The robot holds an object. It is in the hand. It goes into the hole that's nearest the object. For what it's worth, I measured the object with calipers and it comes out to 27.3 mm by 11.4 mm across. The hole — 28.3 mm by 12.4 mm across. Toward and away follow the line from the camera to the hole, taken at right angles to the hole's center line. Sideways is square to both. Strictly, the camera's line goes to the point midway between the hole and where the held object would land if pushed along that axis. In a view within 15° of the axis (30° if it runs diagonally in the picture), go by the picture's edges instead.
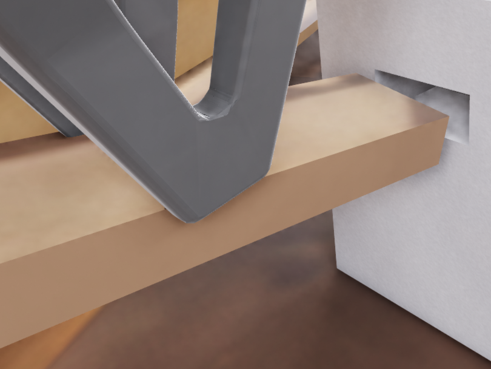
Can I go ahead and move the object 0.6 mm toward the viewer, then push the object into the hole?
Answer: Not yet. That move goes the wrong way. Tilt the object's tail end 6° toward the bottom of the picture and 6° away from the viewer, pivoting on its leading end. Roll it 8° anticlockwise, as seen from its tail end. Shift the object 0.6 mm away from the viewer. Then slide it straight in.

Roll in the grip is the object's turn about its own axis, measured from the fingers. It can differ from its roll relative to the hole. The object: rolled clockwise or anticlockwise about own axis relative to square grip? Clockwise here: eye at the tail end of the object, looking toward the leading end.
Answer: Clockwise

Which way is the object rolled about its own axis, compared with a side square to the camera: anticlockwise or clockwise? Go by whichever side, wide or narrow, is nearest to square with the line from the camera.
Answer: Clockwise
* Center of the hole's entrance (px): (419, 105)
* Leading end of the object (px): (395, 116)
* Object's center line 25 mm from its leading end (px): (314, 140)
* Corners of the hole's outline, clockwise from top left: (374, 69), (469, 94), (468, 145), (376, 114)
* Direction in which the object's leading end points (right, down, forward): [0.67, -0.15, 0.72]
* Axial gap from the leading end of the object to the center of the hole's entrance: 9.0 mm
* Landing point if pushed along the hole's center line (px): (420, 104)
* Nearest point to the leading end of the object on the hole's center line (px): (394, 117)
